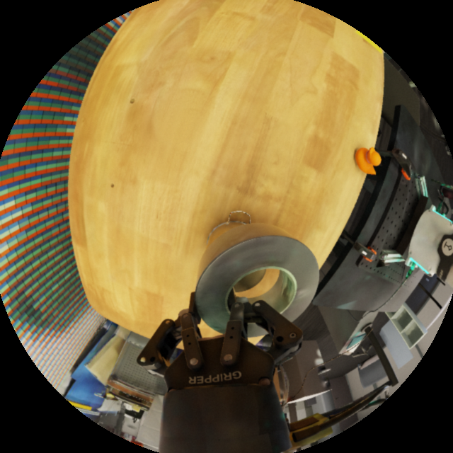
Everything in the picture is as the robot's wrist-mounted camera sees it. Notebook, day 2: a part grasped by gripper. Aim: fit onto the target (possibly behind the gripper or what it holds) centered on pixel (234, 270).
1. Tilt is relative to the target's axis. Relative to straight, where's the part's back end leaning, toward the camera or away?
It's leaning toward the camera.
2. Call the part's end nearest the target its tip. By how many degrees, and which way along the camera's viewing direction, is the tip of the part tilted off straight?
6° away from the camera
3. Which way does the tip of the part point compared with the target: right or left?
Left
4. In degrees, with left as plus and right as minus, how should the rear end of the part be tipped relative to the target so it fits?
+8°
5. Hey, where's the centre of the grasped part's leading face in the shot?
(252, 275)
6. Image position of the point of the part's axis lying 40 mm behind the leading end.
(261, 295)
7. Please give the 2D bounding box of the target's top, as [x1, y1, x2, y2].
[201, 241, 265, 293]
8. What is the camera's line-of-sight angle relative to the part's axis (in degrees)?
36 degrees
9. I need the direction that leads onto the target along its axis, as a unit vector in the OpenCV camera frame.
[0.03, -0.38, 0.93]
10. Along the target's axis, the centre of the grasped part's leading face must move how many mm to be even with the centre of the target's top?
16.2 mm
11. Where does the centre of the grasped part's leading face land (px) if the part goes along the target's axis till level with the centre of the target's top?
(251, 268)
